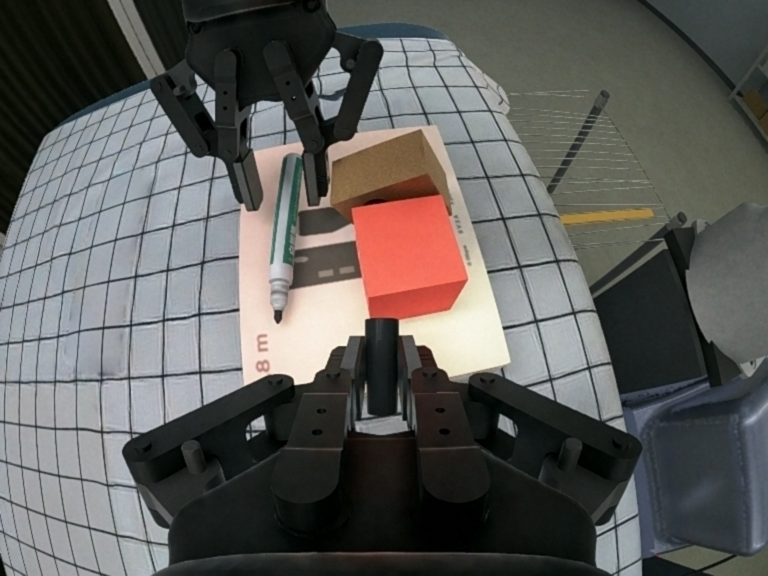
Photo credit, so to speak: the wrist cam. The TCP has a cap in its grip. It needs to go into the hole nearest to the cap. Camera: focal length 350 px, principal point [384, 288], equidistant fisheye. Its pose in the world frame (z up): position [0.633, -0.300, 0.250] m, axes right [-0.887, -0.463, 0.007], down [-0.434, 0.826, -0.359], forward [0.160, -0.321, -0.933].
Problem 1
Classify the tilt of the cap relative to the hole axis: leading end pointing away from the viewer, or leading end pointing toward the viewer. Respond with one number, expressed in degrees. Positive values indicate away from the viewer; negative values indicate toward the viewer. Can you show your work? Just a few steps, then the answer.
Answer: If it were straight, the cap would be seen about 74° from end-on
It's seen about 83° from end-on
Its rear end leans 83 - 74 = 9° away from the viewer, so its leading end points toward the viewer
Answer: -9
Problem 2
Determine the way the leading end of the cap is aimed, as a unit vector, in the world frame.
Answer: [0.46, -0.87, 0.15]
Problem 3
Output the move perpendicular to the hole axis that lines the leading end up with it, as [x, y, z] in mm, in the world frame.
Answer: [-0.1, 0.0, -9.7]
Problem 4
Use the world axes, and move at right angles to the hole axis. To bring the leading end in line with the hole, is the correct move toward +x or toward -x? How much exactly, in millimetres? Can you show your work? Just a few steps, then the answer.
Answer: Move to the right ≈ 0.0 mm, along [-0.87, -0.50, 0.01]
Move away from the viewer ≈ 9.7 mm, along [-0.01, -0.01, -1.00]
x: 0.0 × -0.87 + 9.7 × -0.01 = -0.1 mm
Answer: -x, 0.1 mm
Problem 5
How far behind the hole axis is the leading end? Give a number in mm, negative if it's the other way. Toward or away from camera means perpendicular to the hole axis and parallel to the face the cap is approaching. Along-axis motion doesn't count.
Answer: -9.7
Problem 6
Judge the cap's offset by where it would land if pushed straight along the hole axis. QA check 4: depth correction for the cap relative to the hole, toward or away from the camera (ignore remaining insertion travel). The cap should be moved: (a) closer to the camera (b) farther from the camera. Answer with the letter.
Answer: b
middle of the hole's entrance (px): [377, 207]
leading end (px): [381, 319]
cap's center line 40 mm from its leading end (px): [382, 406]
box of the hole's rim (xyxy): [362, 198, 392, 215]
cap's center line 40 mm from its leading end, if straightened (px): [385, 407]
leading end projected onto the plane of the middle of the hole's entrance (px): [377, 197]
